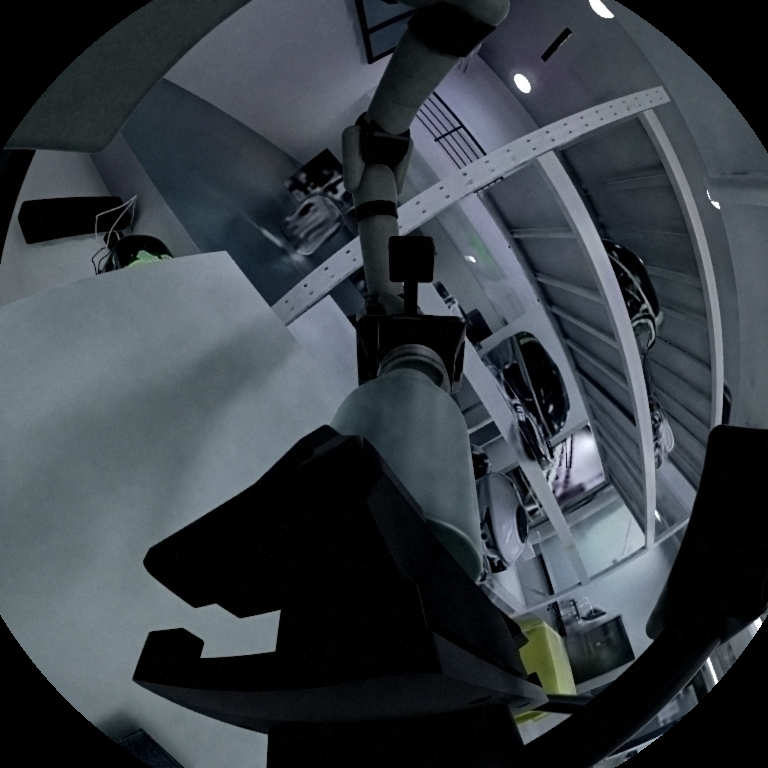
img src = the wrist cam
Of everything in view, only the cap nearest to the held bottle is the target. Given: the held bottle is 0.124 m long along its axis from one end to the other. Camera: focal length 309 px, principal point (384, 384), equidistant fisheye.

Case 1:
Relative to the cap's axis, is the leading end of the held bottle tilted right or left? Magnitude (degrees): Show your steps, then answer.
Leading end at (406, 397)
50 mm back along its center line: (398, 444)
If it were straight, that would be at (405, 441)
The difference has a component of 6.6 px left
At about 1.95 px/mm, that's 6.6 / 1.95 = 3.4 mm
Its tail end leans asin(3.4 / 50) = 4° that way, so its leading end points right
=> 4 deg right

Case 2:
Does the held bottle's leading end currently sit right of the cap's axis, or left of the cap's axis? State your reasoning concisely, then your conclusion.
Leading end at (406, 397), cap at (412, 392)
Gap along the axis ≈ 5.1 mm
Pushed straight in, it lands at (406, 394)
Its miss has a component of 6.3 px left
Scale that way ≈ 1.5 px/mm
Offset = 6.3 / 1.5 = 4.2 mm
=> left

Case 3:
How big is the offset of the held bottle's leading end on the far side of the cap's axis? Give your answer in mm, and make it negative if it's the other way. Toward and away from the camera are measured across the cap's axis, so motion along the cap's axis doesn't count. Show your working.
Leading end at (406, 397), cap at (412, 392)
Gap along the axis ≈ 5.1 mm
Pushed straight in, it lands at (406, 394)
Its miss has a component of 2.3 px away from the camera
Scale that way ≈ 1.35 px/mm
Offset = 2.3 / 1.35 = 1.7 mm
=> 1.7

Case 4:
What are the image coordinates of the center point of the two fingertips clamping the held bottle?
(365, 493)
